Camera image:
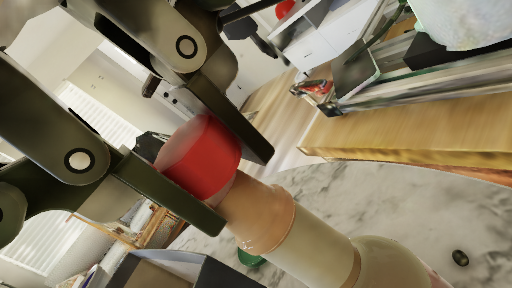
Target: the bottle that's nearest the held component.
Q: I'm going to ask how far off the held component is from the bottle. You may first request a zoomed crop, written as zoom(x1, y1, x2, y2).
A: zoom(130, 110, 280, 260)
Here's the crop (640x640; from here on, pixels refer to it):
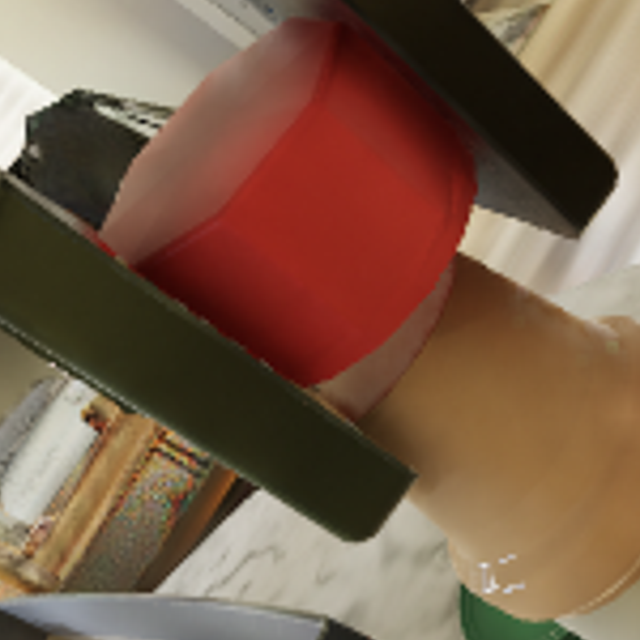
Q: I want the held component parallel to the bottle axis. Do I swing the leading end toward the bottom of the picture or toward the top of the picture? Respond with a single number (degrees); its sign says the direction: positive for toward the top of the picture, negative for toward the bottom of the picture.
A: 4
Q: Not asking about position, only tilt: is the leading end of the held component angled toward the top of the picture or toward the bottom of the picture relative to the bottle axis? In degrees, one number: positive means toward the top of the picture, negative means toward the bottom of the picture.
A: -4
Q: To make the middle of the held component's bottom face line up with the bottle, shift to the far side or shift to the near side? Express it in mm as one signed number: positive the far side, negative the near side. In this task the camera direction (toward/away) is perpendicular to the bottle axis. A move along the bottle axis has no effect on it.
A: 1.3
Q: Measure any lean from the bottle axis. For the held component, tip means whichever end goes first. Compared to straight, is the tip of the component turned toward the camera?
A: No
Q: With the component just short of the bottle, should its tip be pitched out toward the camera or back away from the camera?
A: Out toward the camera
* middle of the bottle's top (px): (383, 333)
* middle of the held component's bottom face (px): (358, 256)
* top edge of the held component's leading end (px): (455, 138)
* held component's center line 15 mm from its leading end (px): (213, 135)
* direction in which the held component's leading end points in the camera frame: [0.61, 0.62, 0.49]
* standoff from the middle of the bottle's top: 5.7 mm
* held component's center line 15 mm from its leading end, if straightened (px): (196, 143)
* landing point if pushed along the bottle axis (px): (415, 296)
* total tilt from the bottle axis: 12°
